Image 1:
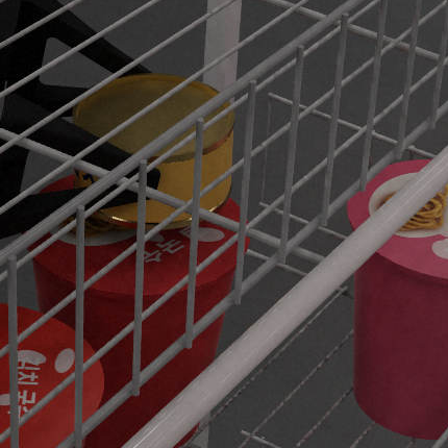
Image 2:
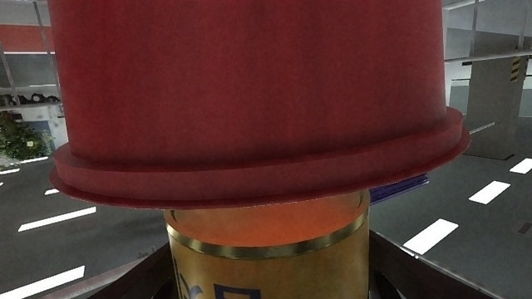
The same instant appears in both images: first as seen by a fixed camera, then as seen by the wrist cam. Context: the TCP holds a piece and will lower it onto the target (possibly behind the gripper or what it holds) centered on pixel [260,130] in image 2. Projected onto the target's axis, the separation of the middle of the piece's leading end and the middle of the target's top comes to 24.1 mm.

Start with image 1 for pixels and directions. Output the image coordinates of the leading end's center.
(153, 185)

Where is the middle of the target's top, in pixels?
(136, 226)

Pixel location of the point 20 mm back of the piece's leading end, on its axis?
(153, 149)

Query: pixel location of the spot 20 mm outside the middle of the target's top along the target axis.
(138, 191)

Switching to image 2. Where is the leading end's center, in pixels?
(266, 189)

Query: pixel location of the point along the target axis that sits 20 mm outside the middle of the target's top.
(265, 186)

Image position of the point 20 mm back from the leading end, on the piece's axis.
(269, 235)

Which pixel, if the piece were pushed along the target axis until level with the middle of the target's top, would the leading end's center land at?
(260, 127)

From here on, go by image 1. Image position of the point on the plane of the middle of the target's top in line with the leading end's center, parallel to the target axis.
(151, 227)

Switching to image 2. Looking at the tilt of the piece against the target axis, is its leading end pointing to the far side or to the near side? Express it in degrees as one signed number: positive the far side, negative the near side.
2

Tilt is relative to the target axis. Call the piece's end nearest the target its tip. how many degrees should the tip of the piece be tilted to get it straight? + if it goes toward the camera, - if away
+2°

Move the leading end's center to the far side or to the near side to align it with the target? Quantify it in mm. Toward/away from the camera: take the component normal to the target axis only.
near side, 7 mm

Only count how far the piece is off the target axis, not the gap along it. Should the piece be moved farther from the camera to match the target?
No

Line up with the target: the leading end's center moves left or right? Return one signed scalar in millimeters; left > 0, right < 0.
0
